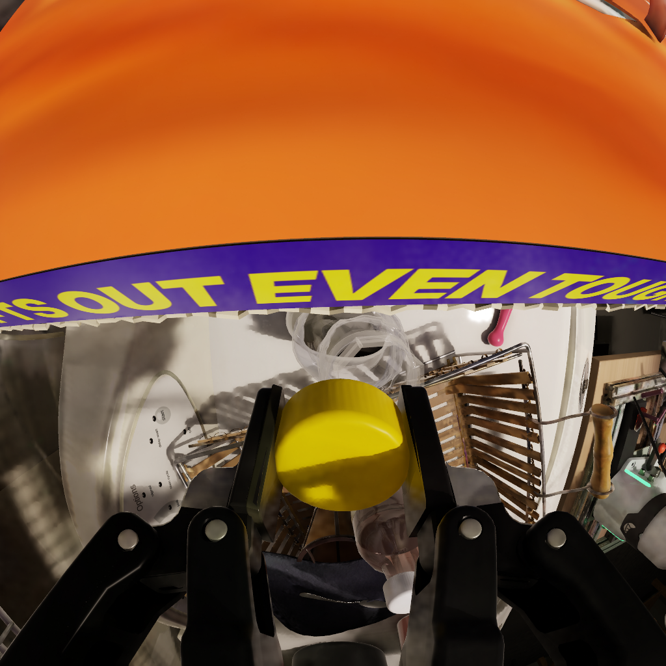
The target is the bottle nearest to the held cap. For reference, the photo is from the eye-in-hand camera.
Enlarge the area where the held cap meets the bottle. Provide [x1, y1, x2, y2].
[180, 230, 470, 520]
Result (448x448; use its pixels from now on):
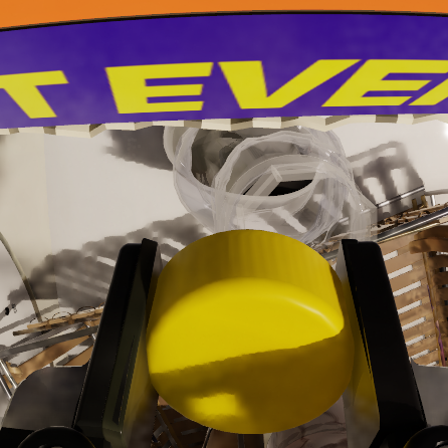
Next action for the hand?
Swing the held cap's tail end 7.3° right and 12.4° toward the camera, pivoting on its leading end. Shift the held cap 14.9 mm right and 5.3 mm toward the camera. Then guide it straight on.
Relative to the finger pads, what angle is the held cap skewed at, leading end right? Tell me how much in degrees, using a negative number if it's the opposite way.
0.6
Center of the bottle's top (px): (309, 241)
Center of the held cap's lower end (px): (249, 311)
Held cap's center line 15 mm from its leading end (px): (249, 369)
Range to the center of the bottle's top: 10.4 cm
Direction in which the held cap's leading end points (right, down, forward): [0.03, -0.38, 0.92]
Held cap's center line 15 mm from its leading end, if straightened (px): (255, 351)
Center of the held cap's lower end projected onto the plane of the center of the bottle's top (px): (246, 287)
